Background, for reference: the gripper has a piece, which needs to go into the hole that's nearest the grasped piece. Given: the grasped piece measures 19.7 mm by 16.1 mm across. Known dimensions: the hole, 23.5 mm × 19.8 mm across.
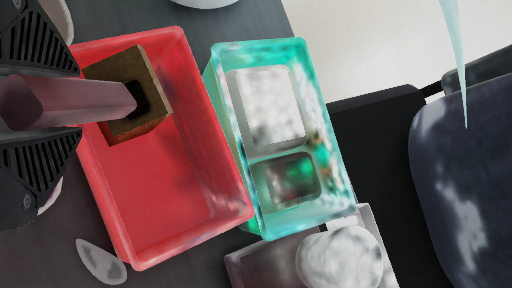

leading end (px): (120, 100)
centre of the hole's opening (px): (130, 99)
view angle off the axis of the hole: 13°

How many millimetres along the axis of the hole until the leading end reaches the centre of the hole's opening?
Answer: Hard to tell from nearly end-on: about 0 to 7 mm. A look from the side would settle it.
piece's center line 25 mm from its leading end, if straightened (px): (109, 101)
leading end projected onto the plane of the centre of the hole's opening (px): (121, 100)

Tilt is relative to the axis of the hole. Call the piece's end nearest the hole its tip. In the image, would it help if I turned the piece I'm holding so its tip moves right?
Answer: No

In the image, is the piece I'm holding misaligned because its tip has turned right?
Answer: Yes

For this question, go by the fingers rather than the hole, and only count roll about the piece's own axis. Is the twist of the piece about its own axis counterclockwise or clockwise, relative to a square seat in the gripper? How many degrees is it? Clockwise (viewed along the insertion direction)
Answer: 35° counterclockwise

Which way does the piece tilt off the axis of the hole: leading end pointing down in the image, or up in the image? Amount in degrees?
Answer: 1° down

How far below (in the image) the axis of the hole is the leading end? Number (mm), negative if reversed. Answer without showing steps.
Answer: 0.3

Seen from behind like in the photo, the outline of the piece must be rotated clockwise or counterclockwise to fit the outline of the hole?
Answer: clockwise

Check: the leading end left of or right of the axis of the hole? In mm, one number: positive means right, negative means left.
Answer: -5.7

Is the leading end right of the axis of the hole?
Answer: no
